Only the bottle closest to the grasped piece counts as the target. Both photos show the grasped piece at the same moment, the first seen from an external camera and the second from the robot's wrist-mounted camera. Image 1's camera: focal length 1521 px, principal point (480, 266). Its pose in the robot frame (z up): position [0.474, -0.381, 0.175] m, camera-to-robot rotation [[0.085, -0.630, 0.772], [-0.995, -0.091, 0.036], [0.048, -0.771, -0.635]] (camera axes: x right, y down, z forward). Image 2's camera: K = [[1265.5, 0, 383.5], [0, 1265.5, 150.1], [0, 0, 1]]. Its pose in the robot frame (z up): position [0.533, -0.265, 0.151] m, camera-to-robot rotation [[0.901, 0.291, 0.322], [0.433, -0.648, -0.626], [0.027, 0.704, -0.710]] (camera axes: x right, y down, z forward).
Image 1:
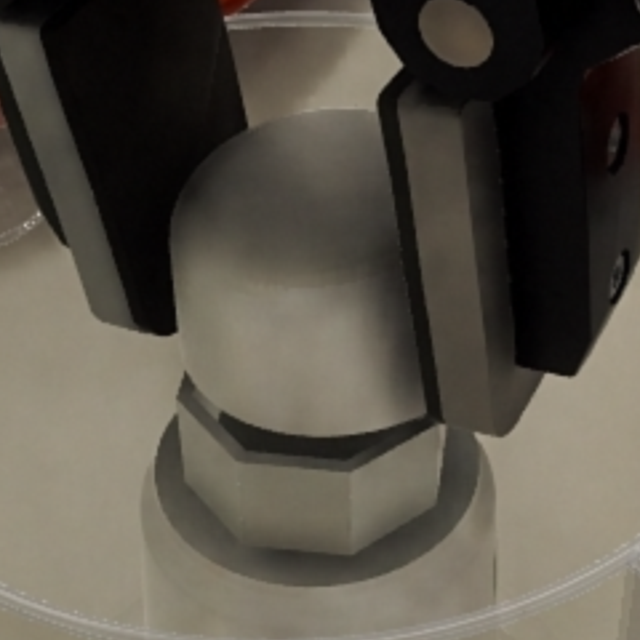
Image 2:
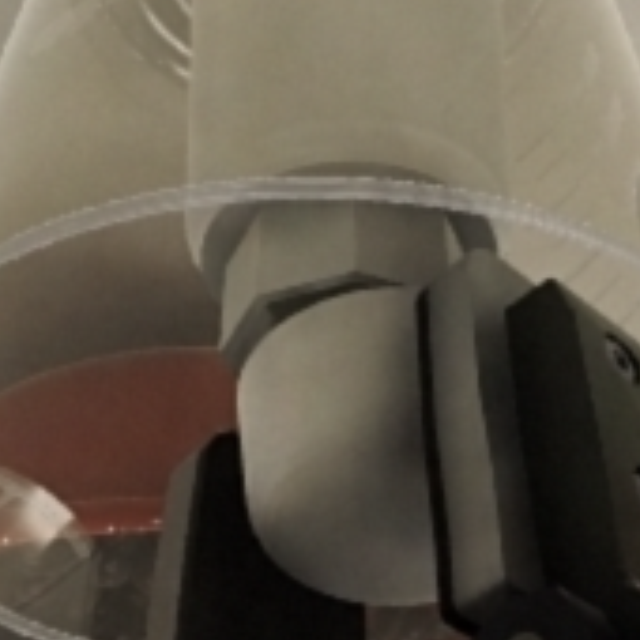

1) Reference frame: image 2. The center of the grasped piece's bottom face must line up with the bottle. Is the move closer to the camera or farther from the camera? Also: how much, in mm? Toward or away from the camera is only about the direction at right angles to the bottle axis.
4.3 mm closer
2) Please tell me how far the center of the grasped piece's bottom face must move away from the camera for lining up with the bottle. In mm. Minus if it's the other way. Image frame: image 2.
-4.3
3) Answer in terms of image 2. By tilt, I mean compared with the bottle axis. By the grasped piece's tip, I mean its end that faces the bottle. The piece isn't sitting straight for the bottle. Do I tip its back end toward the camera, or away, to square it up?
Away
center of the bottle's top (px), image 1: (316, 372)
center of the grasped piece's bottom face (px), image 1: (345, 312)
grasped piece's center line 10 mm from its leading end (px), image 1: (331, 233)
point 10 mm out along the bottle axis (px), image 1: (313, 292)
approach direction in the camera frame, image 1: [-0.05, 0.77, 0.63]
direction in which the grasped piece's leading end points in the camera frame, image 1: [0.07, 0.75, 0.66]
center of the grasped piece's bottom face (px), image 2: (395, 400)
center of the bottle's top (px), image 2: (350, 355)
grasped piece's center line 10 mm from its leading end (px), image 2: (399, 480)
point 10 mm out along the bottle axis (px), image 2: (351, 440)
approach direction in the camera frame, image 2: [-0.03, -0.70, 0.71]
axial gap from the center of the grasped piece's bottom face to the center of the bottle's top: 2.7 mm
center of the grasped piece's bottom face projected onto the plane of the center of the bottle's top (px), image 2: (394, 378)
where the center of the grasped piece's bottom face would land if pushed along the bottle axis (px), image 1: (345, 333)
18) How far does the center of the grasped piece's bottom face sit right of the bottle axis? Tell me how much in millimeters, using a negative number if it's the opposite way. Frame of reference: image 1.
2.9
